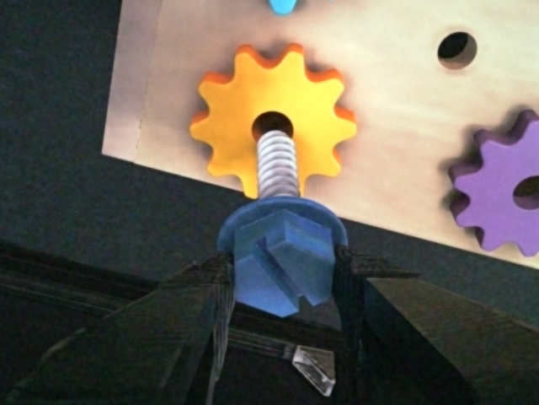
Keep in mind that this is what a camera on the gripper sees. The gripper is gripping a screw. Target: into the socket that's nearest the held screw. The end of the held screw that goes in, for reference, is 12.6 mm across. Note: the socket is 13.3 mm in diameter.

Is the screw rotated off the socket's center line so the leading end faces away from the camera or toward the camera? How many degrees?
toward, 8.1°
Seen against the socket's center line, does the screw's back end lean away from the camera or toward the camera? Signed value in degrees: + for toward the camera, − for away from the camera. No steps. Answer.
-8.1
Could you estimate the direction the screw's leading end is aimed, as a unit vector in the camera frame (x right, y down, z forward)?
[-0.03, -0.65, 0.76]
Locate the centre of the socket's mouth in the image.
(272, 130)
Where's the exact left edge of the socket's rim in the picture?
(251, 128)
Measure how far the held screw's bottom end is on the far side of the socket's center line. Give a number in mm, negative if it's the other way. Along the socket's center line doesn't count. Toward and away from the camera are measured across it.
4.1
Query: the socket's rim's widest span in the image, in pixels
42 px
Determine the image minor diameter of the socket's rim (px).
38 px
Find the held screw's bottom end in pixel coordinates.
(273, 144)
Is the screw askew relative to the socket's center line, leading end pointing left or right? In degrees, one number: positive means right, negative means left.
-4.8
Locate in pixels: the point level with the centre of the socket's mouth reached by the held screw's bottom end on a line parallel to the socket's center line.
(274, 142)
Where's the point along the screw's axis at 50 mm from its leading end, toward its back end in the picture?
(280, 255)
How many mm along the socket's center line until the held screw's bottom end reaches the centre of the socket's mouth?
1.3 mm
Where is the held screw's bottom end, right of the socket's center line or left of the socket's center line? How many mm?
right, 0.9 mm
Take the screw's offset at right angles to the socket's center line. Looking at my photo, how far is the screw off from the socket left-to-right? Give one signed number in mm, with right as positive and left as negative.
+0.9 mm
